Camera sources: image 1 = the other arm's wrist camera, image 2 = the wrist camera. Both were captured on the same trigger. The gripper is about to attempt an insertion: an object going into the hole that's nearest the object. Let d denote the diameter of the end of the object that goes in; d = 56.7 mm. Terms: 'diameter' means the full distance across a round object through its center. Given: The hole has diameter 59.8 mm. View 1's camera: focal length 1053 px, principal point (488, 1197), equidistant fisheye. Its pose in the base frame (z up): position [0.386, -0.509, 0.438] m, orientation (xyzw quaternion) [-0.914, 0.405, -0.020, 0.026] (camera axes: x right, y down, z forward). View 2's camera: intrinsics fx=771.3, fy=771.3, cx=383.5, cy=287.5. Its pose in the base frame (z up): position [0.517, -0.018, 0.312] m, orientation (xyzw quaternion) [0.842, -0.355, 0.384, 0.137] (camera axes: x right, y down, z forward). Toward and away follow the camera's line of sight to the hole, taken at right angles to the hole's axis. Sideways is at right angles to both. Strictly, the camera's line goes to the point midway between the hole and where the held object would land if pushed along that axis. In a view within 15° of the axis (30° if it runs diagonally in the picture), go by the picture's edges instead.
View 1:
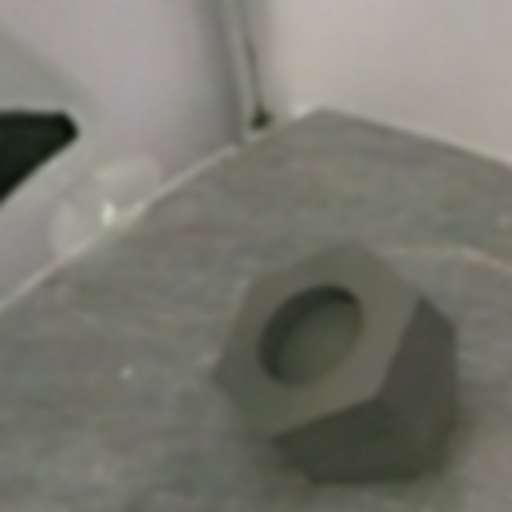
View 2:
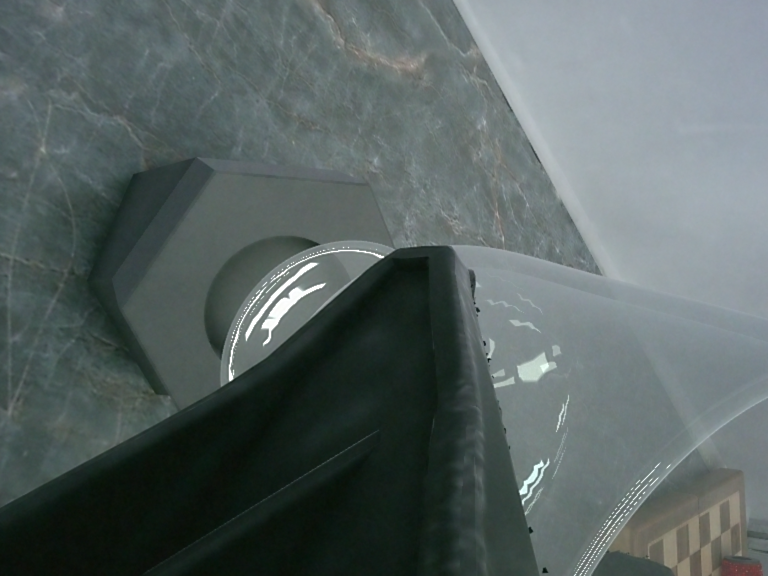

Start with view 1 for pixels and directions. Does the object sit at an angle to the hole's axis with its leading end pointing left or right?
left
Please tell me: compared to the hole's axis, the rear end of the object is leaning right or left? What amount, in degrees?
right, 5 degrees
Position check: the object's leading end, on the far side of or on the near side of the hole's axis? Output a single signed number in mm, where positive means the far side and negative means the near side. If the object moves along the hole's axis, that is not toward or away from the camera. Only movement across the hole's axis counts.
+32.4
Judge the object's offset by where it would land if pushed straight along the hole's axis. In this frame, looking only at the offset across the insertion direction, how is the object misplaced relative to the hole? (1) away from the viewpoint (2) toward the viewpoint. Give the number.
1
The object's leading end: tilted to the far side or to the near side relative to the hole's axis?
near side
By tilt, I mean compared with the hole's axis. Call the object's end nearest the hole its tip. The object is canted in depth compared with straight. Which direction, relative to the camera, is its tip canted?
Toward the camera
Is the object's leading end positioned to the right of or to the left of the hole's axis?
left
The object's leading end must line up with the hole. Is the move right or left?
right
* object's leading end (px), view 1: (107, 208)
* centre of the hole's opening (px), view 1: (309, 333)
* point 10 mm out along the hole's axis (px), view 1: (298, 325)
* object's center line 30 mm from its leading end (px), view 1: (63, 175)
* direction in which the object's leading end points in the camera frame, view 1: [0.34, -0.19, 0.92]
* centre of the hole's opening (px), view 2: (282, 311)
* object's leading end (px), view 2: (341, 363)
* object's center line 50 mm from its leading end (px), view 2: (453, 444)
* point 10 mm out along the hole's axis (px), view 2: (289, 319)
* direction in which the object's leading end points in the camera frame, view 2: [-0.43, -0.19, 0.88]
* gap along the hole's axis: 123.7 mm
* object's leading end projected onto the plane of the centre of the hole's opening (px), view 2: (233, 246)
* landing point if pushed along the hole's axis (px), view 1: (268, 313)
